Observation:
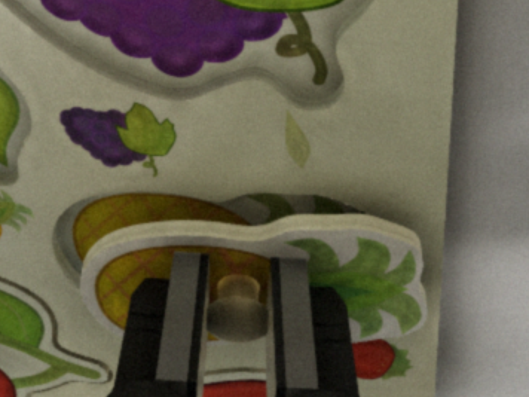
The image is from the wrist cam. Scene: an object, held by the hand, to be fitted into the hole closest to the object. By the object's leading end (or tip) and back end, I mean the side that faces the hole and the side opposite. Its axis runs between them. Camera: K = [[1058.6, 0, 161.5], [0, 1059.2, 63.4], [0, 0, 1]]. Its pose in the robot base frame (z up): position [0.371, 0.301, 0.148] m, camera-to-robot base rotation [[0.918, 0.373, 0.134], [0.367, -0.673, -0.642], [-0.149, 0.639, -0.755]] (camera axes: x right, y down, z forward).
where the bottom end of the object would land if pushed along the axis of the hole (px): x=253, y=251
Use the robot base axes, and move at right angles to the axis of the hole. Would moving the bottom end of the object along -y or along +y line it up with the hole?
-y
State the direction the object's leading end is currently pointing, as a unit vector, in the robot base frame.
[-0.08, 0.01, -1.00]
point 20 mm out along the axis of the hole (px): x=204, y=337
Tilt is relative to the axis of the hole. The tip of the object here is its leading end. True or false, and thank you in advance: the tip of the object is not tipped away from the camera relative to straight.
True
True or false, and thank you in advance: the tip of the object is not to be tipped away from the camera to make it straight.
False
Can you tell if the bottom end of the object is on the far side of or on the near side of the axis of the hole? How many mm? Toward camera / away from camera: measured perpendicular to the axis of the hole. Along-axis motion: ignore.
near side, 3.2 mm
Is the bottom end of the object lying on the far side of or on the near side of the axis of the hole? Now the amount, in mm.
near side, 3.2 mm
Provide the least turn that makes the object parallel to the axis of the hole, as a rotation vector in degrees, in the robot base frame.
[0, -4, 0]
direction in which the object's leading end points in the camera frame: [0.08, -0.67, 0.74]
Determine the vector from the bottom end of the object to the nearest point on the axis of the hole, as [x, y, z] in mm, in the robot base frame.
[-6.0, -5.5, 0.0]
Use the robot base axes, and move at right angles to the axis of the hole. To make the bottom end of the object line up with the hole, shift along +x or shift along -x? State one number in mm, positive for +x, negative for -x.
-6.0
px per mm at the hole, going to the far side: 3.1
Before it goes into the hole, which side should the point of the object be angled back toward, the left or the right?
It should be angled back toward the right.
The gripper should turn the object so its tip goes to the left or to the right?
So the tip goes to the right.
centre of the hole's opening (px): x=215, y=256
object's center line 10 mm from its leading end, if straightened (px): x=246, y=321
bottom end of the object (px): x=250, y=280
